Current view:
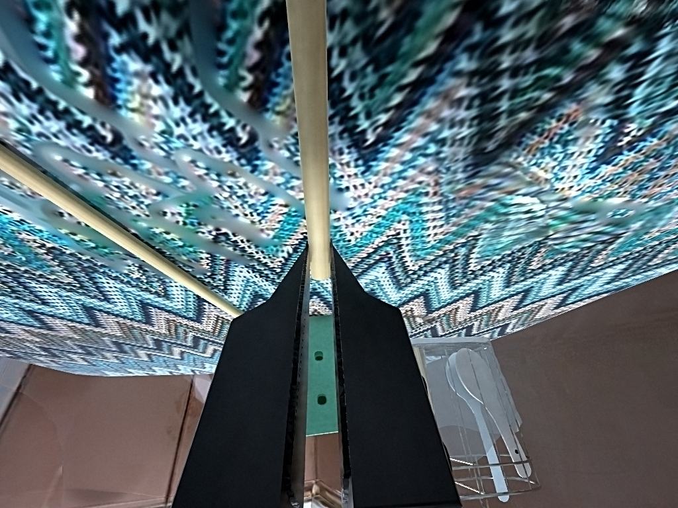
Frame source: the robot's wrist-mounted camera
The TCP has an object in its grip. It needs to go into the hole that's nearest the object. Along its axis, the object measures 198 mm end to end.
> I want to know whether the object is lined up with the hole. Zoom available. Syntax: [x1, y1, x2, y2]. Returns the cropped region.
[210, 170, 460, 420]
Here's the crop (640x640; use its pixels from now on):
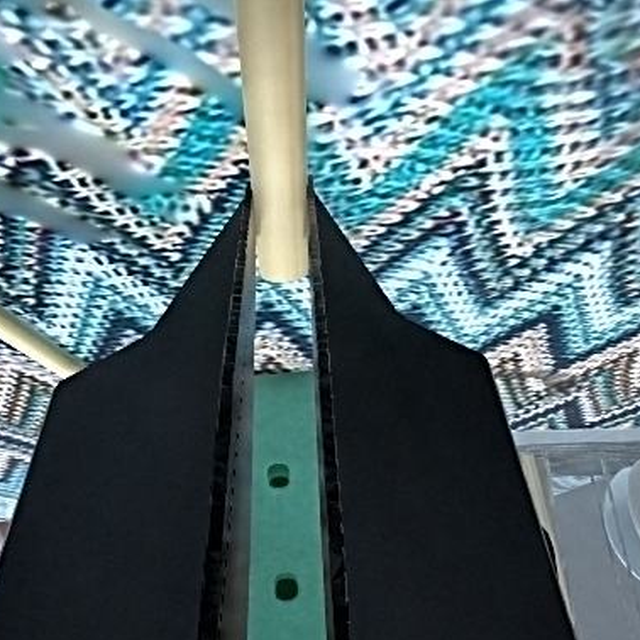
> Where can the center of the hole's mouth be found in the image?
[278, 475]
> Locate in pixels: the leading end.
[284, 269]
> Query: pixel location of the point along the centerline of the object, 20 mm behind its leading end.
[277, 137]
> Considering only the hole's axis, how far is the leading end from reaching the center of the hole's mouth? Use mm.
Unclear when looking along the axis: probably 142 to 167 mm. A side view would settle it.
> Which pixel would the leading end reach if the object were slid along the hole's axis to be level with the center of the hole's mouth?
[289, 496]
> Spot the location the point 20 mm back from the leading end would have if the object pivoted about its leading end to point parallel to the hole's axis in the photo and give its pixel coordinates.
[281, 177]
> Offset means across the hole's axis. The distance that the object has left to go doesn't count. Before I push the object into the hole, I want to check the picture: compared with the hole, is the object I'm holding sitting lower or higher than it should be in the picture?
lower
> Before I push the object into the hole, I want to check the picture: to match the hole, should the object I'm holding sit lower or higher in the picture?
higher
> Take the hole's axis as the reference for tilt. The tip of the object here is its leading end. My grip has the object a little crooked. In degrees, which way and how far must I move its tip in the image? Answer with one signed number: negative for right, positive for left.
2°
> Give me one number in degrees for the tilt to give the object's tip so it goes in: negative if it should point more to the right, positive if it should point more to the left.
+2°
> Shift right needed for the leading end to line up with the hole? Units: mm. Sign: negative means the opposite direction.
-3.8
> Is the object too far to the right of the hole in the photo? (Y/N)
Y
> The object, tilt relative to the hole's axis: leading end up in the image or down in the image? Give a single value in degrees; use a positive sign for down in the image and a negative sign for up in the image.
16
